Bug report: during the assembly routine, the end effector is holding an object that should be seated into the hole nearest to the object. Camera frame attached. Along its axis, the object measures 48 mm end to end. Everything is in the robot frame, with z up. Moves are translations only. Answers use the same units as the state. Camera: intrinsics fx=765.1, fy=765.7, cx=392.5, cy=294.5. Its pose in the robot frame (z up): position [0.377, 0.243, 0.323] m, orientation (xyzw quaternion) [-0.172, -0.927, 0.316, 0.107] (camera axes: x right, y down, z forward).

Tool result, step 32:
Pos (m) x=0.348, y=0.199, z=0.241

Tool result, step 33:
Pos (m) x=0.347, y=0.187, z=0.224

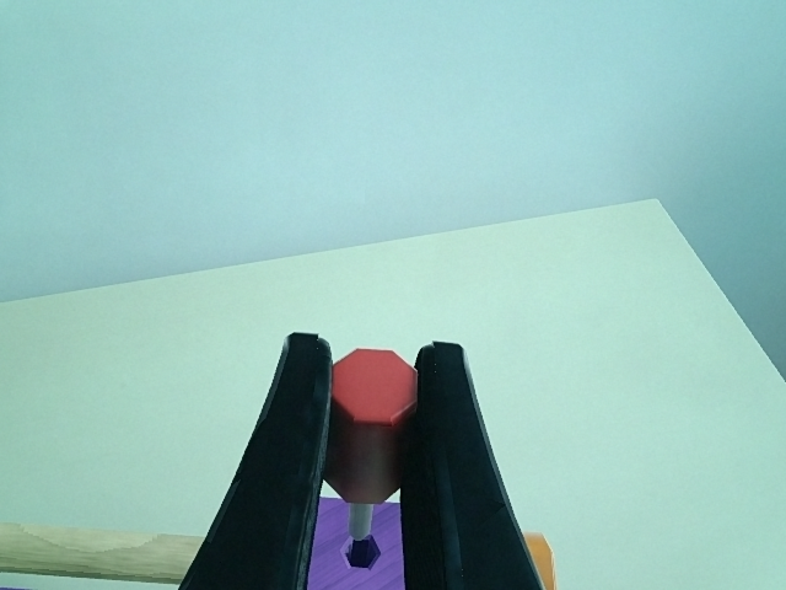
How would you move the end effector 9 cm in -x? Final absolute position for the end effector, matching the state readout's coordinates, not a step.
x=0.257, y=0.187, z=0.224
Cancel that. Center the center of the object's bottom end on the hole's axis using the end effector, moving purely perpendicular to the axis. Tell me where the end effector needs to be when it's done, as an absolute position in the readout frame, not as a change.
x=0.345, y=0.186, z=0.224
